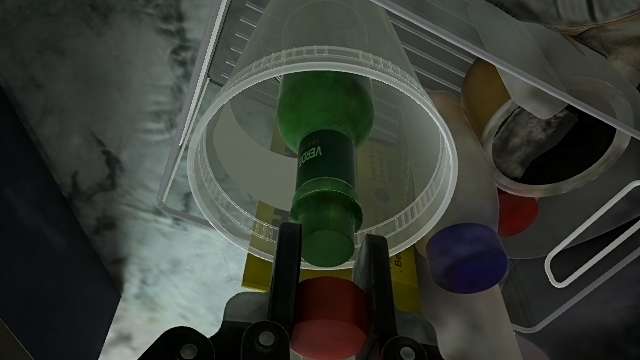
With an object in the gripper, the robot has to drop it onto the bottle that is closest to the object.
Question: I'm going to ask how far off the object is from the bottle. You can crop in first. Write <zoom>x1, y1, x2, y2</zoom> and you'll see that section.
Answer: <zoom>220, 140, 430, 350</zoom>
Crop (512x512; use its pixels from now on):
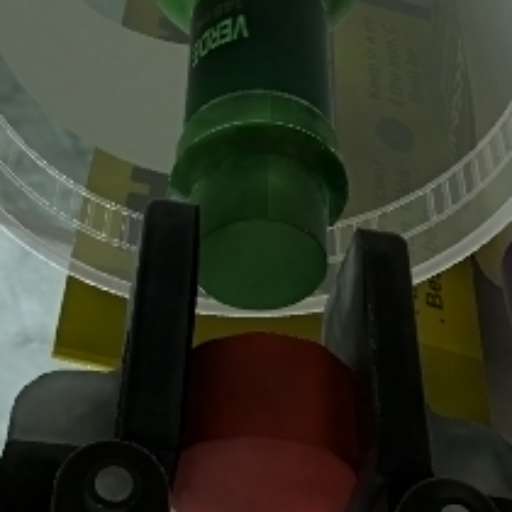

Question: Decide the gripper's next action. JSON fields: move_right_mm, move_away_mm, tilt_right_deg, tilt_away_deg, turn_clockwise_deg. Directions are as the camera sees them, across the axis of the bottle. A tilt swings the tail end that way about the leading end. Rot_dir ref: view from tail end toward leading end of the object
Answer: {"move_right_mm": -0.3, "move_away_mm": 7.4, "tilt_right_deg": 0, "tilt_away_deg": 0, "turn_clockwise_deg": 0}

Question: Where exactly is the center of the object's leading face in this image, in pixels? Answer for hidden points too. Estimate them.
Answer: [260, 387]

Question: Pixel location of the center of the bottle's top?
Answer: [258, 267]

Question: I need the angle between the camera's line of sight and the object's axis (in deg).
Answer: 54

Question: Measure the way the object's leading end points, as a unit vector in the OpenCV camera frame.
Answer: [0.01, -0.66, 0.75]

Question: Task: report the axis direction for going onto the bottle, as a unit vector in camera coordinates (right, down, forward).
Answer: [0.02, -0.66, 0.75]

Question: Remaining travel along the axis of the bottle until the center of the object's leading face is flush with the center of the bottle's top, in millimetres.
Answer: 26 mm

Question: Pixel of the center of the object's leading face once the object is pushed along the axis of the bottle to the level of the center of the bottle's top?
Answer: [261, 232]
